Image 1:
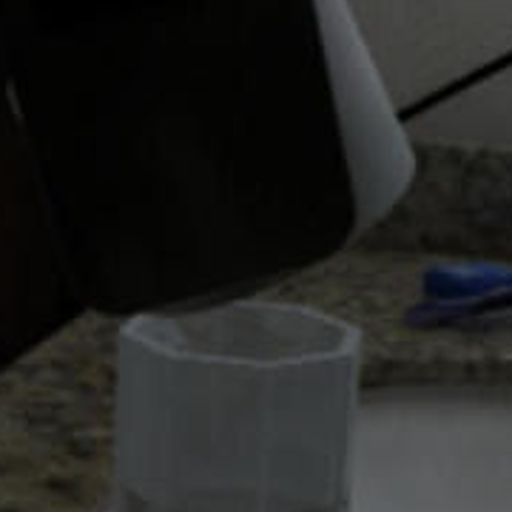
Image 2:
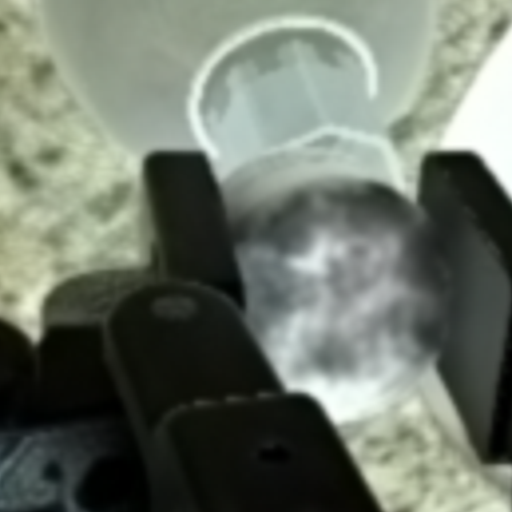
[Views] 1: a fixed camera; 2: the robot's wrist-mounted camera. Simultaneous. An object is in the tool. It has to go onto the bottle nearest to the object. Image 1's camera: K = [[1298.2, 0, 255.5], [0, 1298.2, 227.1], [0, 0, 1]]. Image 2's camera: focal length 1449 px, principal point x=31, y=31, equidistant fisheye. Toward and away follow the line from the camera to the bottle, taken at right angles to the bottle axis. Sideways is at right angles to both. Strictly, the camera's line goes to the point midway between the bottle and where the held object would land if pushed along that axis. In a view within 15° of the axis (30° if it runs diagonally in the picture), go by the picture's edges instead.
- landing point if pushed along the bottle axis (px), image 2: x=281, y=202
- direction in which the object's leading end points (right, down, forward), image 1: [0.43, 0.84, 0.34]
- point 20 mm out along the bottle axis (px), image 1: x=251, y=116

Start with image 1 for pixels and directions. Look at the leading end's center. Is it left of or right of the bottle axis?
right
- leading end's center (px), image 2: x=301, y=261
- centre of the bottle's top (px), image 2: x=321, y=196
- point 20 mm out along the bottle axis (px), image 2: x=361, y=302
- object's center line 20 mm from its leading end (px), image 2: x=332, y=303
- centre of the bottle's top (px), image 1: x=243, y=328
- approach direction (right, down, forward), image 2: [-0.09, -0.55, 0.83]

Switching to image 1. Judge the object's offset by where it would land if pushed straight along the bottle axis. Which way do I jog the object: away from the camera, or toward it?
away
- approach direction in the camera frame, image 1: [-0.04, 0.98, 0.20]

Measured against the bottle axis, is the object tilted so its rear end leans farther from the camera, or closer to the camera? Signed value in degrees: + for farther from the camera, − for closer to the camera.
-11

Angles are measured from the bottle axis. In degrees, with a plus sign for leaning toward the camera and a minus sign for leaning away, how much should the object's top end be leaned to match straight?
-11°
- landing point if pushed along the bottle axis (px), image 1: x=259, y=345
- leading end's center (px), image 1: x=264, y=221

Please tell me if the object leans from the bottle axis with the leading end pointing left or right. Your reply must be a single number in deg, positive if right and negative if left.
27

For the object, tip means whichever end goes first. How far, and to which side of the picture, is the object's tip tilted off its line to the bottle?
27° to the right
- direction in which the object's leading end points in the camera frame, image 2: [0.01, -0.08, 1.00]

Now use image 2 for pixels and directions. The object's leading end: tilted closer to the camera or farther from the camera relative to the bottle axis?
farther
